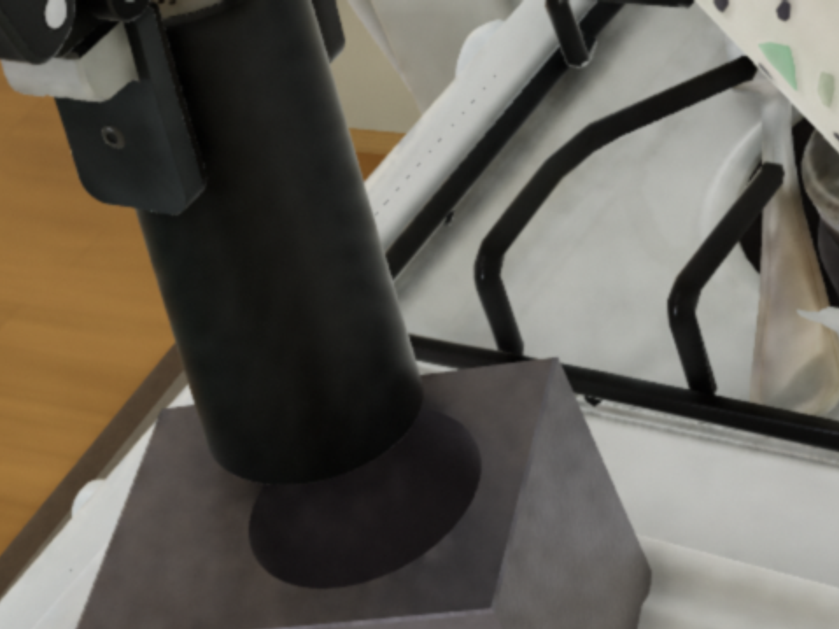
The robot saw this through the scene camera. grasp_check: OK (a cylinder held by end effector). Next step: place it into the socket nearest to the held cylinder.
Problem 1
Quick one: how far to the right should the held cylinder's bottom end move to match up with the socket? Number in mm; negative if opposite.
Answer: 1.0
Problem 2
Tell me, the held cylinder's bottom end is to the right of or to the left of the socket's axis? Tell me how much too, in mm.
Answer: 1.0 mm left
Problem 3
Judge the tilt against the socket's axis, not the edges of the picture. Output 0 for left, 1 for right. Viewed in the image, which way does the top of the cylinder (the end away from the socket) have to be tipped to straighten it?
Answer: 0
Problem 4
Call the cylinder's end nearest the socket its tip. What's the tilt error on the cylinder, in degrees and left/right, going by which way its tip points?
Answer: 9° left
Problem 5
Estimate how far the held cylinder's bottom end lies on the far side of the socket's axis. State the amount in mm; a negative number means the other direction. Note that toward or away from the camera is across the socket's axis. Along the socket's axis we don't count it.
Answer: 22.2
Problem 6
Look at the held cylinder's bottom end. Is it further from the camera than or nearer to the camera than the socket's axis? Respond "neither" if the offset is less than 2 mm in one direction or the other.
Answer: Further
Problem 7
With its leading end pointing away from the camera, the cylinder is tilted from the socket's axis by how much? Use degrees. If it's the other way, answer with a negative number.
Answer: -1
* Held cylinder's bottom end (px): (315,415)
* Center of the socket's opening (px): (363,495)
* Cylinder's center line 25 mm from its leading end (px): (282,305)
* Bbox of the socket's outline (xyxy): [248, 408, 481, 588]
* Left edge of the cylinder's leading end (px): (210,454)
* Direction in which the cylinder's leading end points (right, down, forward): [0.21, 0.78, 0.59]
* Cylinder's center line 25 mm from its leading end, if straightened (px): (262,315)
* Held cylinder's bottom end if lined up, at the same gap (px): (355,479)
